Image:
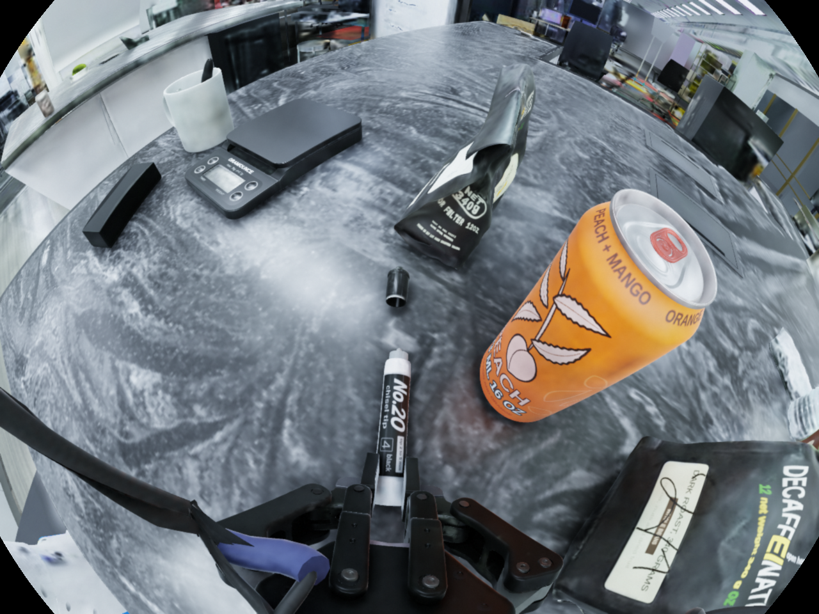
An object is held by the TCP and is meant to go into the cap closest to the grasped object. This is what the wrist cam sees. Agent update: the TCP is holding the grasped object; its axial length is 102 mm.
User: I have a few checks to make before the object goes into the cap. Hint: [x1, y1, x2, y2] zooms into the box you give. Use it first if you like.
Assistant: [340, 240, 510, 410]
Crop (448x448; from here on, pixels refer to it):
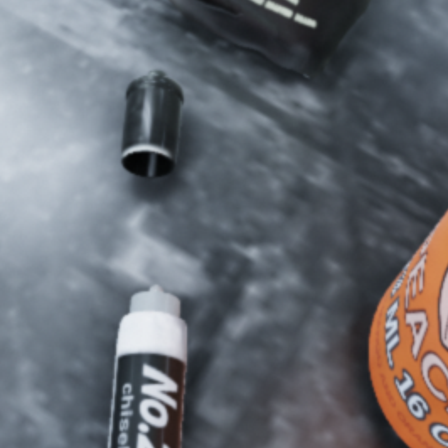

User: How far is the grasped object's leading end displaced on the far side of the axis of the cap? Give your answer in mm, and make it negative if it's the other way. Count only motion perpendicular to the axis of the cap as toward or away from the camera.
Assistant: -2.3

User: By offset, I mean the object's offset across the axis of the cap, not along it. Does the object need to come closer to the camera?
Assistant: No.
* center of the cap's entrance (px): (148, 164)
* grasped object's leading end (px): (156, 285)
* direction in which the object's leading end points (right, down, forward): [0.06, -0.85, 0.52]
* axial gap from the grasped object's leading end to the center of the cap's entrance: 37.2 mm
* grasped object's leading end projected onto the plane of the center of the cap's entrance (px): (167, 162)
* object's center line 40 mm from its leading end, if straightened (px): (143, 437)
